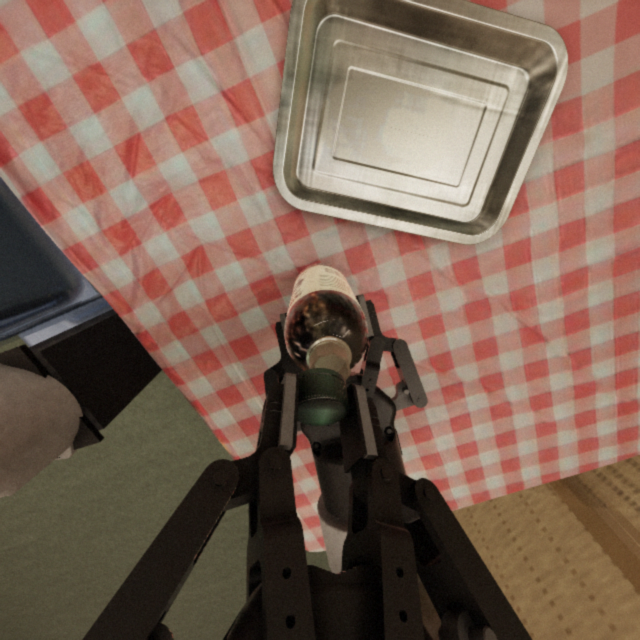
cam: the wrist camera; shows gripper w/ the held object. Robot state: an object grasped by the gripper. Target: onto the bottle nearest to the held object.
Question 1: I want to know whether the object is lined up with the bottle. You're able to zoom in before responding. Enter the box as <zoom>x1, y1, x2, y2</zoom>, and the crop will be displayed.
<zoom>250, 320, 360, 430</zoom>
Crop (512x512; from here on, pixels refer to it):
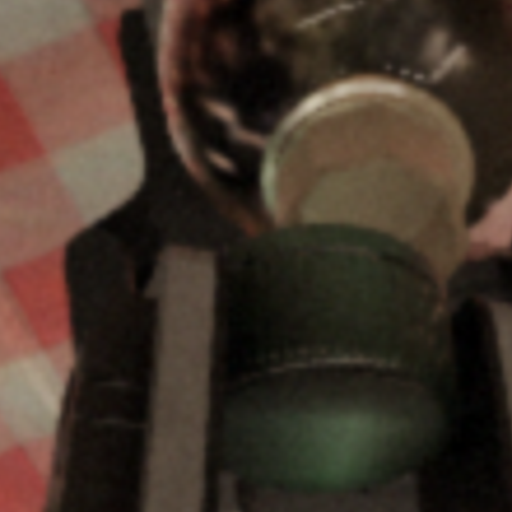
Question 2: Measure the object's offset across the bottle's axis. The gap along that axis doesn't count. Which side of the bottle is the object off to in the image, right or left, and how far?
Left, 7.2 mm
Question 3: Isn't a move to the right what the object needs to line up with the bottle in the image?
Yes
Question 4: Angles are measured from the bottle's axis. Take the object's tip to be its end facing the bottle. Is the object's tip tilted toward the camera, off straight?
Yes.
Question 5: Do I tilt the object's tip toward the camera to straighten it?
No.
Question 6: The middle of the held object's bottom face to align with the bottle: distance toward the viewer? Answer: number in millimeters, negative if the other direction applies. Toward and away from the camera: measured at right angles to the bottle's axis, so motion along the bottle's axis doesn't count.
2.9
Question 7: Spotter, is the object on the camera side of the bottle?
No
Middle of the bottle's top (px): [374, 236]
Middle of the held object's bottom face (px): [319, 299]
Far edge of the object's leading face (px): [327, 367]
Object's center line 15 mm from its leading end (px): [323, 414]
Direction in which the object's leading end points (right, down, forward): [-0.03, -0.66, 0.75]
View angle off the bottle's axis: 32 degrees
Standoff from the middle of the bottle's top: 8.3 mm
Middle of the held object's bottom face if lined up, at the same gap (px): [378, 274]
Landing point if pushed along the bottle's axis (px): [318, 260]
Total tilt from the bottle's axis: 20 degrees
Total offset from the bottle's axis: 7.8 mm
